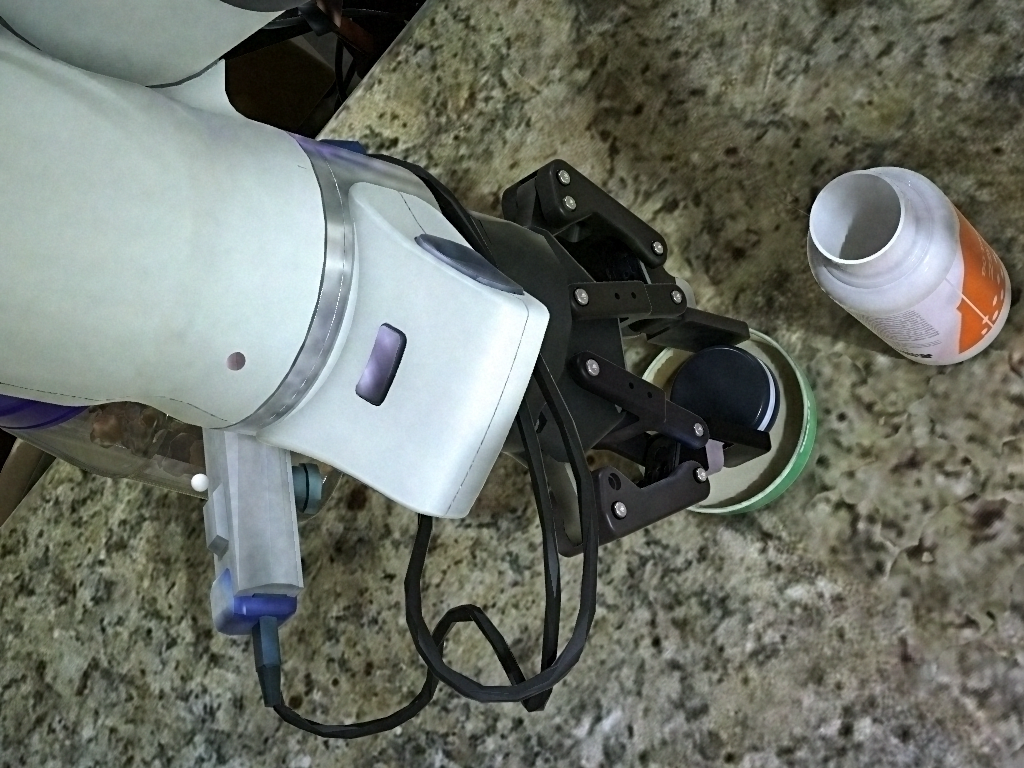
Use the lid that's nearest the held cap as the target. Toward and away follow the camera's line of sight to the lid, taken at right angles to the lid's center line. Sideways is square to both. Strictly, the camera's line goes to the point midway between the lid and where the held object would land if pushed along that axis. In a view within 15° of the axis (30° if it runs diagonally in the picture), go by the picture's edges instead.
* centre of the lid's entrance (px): (715, 417)
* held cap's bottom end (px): (731, 403)
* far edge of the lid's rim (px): (644, 378)
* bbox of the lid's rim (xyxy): [633, 328, 802, 508]
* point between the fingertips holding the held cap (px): (742, 395)
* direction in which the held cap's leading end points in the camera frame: [0.51, 0.23, 0.83]
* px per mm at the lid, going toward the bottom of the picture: 2.6
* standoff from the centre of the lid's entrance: 2.2 mm
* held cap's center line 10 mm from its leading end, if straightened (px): (721, 398)
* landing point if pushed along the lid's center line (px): (733, 405)
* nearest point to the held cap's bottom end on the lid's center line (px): (713, 416)

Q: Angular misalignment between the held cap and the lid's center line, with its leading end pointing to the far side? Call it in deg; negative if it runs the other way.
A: -1

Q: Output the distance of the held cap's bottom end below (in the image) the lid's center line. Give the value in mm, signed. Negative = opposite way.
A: -7.5

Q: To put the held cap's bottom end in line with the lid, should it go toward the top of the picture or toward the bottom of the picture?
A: down

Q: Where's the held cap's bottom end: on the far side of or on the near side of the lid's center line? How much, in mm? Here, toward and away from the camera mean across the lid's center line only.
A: near side, 4.1 mm

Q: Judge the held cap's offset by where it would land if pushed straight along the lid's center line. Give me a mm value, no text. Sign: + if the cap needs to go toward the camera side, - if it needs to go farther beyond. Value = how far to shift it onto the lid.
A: -4.1
